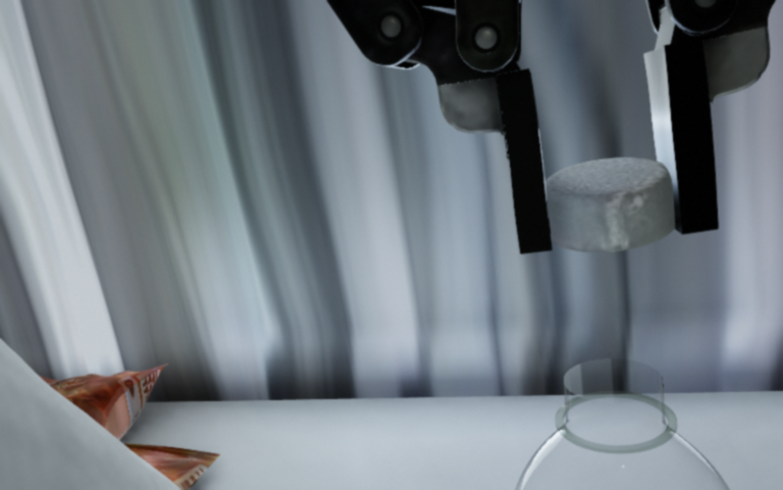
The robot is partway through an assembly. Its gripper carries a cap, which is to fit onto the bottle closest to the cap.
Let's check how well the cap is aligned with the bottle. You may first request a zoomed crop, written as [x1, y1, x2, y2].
[383, 80, 783, 480]
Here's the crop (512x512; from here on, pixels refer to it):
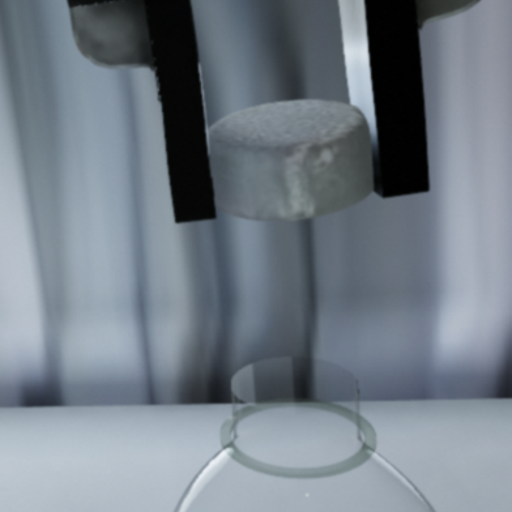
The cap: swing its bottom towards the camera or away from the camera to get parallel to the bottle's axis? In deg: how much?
towards, 7°
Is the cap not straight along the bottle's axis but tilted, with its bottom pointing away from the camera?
yes
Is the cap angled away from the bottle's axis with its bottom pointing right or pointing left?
right
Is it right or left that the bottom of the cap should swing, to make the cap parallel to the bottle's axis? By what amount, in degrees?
left, 2°
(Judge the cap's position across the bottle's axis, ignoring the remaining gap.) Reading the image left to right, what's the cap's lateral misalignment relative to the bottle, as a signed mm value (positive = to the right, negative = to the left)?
+2 mm
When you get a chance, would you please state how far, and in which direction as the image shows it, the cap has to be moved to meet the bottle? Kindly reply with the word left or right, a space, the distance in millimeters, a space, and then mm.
left 2 mm
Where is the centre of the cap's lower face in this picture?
(290, 187)
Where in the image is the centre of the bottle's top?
(292, 383)
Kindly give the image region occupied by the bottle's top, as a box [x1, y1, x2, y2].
[230, 356, 357, 413]
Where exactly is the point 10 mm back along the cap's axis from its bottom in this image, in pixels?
(284, 133)
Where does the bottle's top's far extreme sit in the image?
(291, 356)
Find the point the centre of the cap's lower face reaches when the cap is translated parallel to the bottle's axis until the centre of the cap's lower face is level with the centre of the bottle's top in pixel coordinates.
(301, 380)
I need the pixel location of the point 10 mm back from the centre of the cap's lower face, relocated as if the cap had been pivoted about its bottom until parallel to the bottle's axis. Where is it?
(287, 131)
